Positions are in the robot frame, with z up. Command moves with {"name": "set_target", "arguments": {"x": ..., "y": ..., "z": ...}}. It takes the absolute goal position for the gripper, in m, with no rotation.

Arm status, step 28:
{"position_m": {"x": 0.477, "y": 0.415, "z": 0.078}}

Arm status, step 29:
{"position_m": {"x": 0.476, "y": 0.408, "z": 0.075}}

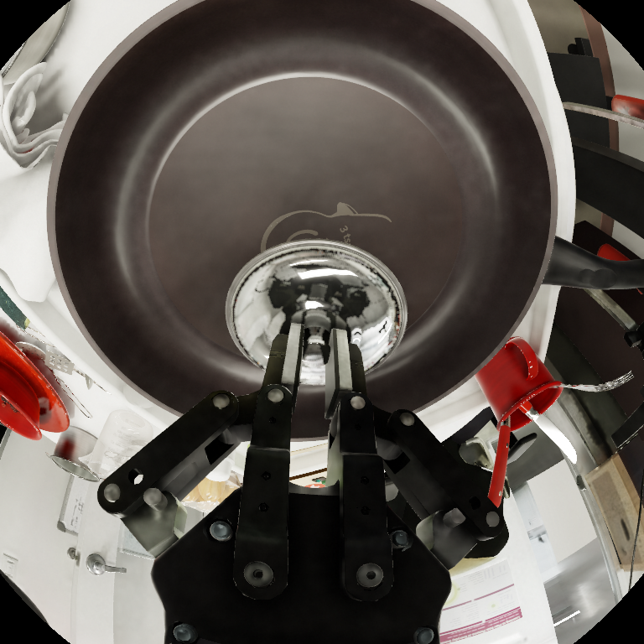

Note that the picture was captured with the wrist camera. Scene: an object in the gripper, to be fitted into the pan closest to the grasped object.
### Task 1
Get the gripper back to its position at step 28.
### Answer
{"name": "set_target", "arguments": {"x": 0.477, "y": 0.415, "z": 0.078}}
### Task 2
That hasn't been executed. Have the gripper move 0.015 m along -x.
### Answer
{"name": "set_target", "arguments": {"x": 0.461, "y": 0.408, "z": 0.075}}
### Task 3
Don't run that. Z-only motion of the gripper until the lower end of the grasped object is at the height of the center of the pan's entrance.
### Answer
{"name": "set_target", "arguments": {"x": 0.476, "y": 0.408, "z": 0.068}}
